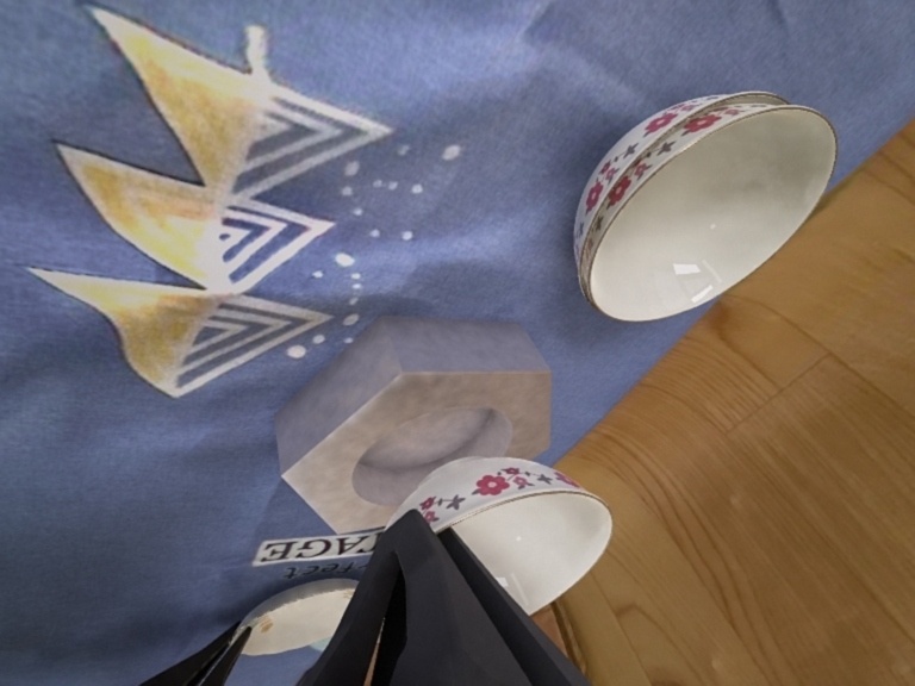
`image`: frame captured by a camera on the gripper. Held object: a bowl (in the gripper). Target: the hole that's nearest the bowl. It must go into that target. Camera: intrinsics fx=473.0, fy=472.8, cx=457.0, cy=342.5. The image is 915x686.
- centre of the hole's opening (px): (436, 460)
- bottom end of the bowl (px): (458, 489)
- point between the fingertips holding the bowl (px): (412, 524)
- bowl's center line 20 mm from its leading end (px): (476, 533)
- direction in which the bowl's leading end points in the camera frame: [-0.33, -0.58, 0.74]
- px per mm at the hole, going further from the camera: 1.0
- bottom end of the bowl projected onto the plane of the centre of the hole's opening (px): (433, 423)
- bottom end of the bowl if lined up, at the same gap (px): (459, 522)
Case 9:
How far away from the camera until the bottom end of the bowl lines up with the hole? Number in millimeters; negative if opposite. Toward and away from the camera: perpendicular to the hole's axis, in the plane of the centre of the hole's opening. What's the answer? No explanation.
32.5
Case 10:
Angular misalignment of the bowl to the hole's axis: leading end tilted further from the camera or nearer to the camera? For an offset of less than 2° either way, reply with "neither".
further
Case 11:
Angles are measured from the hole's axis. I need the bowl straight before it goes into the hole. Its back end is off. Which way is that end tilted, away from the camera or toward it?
Toward the camera.
